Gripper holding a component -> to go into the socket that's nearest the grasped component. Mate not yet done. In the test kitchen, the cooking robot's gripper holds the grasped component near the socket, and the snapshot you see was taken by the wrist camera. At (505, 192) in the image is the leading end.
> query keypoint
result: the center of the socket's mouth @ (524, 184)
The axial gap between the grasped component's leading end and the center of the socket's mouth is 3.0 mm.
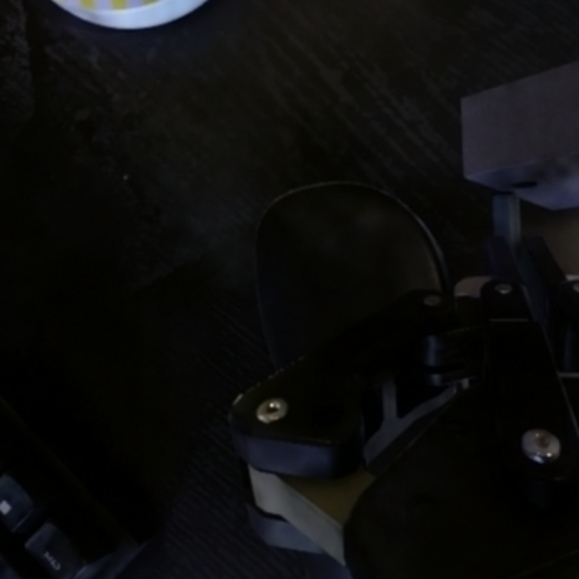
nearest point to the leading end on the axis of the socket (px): (524, 193)
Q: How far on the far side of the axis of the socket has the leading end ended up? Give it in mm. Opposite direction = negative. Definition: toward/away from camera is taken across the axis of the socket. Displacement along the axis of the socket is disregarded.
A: -3.5
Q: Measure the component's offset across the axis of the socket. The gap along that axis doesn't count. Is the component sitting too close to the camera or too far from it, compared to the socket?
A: Too close
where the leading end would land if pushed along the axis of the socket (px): (504, 183)
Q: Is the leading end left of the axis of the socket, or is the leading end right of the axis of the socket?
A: left
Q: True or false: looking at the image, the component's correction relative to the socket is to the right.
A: True
